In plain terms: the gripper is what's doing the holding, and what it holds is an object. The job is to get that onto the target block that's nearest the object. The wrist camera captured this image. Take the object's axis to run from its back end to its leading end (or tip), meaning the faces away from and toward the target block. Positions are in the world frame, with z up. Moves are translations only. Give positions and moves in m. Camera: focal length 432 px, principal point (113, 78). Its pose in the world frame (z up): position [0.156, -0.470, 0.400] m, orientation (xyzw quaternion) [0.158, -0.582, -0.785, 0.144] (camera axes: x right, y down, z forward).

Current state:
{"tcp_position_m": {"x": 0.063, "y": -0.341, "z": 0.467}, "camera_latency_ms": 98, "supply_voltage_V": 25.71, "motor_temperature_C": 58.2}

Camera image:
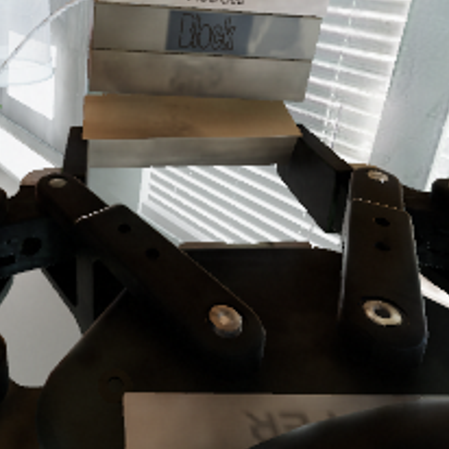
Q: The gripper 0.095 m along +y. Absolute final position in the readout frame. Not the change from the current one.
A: {"x": 0.063, "y": -0.246, "z": 0.467}
